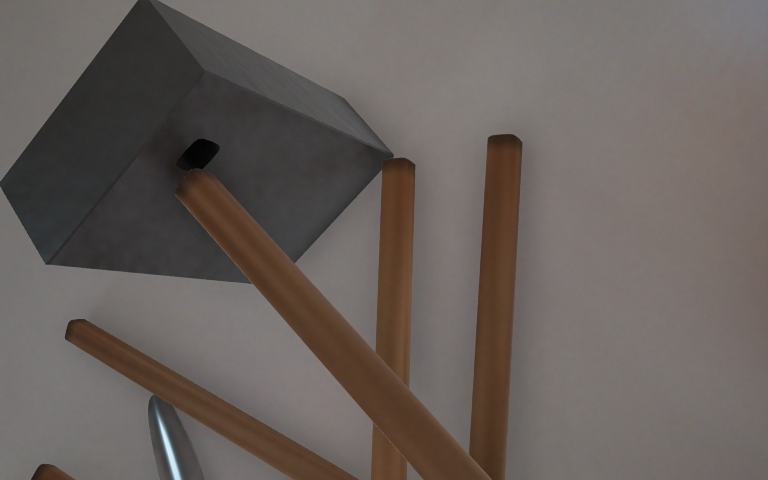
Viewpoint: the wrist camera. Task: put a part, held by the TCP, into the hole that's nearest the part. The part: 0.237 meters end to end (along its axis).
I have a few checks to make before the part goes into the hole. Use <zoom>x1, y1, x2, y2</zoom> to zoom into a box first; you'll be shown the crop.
<zoom>110, 80, 320, 290</zoom>
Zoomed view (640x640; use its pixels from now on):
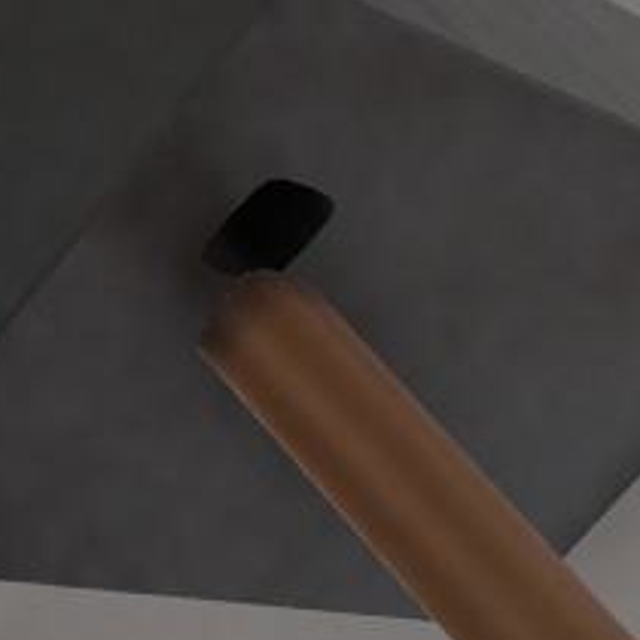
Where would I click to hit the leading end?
(249, 310)
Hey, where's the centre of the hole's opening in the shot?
(269, 231)
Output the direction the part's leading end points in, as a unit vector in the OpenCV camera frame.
[-0.65, -0.66, 0.38]
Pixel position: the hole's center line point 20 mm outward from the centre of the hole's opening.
(423, 440)
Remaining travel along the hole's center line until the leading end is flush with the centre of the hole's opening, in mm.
2.2 mm
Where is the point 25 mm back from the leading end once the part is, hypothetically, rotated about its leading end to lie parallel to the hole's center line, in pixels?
(441, 577)
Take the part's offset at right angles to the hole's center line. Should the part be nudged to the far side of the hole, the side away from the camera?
No
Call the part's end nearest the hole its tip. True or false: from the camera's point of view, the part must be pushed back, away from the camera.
False
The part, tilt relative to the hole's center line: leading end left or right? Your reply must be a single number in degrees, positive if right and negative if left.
-5
